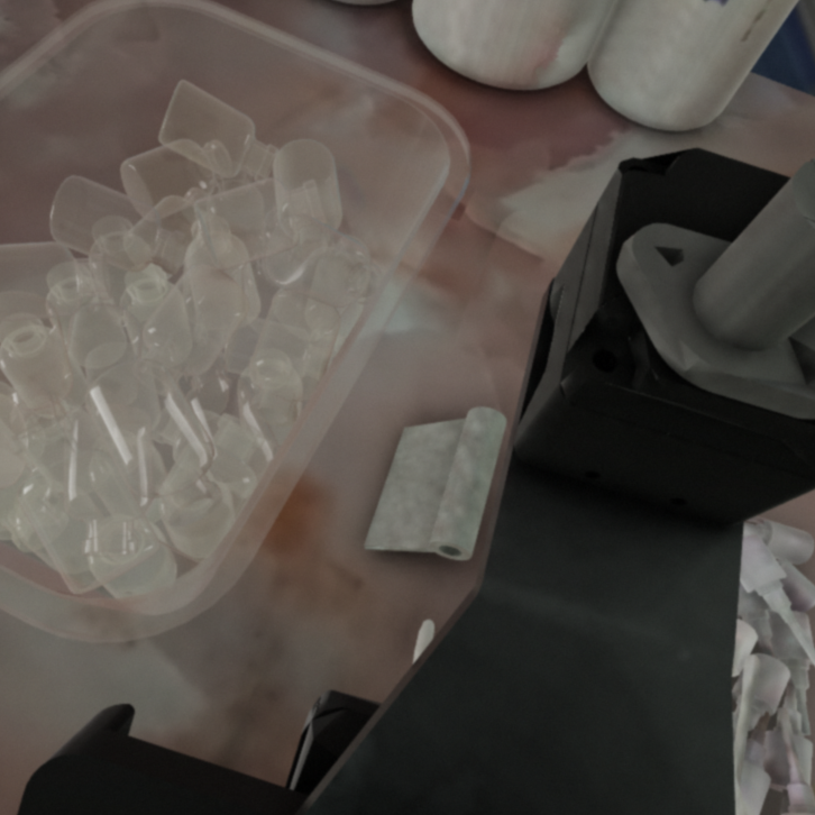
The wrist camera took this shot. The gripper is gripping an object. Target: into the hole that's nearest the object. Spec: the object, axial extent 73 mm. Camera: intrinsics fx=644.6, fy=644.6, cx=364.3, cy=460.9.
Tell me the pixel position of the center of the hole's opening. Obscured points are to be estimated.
[450, 550]
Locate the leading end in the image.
[430, 619]
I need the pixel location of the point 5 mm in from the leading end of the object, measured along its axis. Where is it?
[425, 637]
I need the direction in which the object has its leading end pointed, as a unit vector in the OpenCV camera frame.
[0.29, -0.91, 0.30]
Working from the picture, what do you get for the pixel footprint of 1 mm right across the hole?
3.5
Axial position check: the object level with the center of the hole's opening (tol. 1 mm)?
no
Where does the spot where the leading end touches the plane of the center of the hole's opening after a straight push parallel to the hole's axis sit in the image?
[449, 550]
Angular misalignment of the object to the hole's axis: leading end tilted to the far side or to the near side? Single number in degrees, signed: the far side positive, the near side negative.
-9
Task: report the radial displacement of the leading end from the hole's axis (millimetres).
0.3 mm
